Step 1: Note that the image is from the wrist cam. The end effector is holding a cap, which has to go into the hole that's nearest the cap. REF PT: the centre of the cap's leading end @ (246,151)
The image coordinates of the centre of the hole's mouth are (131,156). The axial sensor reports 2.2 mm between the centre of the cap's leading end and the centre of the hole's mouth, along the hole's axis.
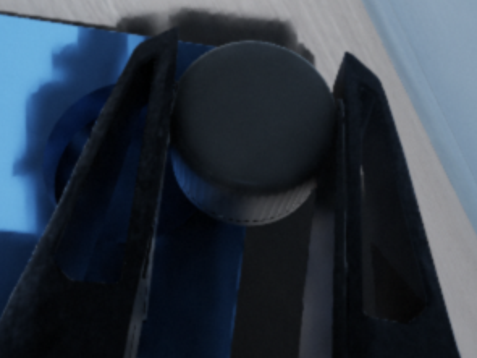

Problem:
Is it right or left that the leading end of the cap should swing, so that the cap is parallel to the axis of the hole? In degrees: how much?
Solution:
Left, 1°

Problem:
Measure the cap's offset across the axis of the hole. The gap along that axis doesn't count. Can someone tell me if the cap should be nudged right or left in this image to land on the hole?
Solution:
It should be nudged left.

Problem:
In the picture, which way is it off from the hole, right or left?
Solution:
right

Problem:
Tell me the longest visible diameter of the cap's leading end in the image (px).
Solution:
149 px

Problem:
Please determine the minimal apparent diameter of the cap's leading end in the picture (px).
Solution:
138 px

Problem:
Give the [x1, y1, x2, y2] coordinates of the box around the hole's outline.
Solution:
[42, 81, 217, 242]

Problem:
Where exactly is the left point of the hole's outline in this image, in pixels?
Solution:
(43,157)

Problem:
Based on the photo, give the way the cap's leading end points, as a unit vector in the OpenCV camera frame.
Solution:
[-0.08, 0.48, 0.88]

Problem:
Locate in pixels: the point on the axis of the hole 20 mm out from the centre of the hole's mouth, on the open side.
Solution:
(122,111)

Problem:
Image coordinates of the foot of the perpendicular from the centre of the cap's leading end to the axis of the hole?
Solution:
(130,152)

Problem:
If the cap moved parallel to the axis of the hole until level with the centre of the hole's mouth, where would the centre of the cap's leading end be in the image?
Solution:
(245,156)
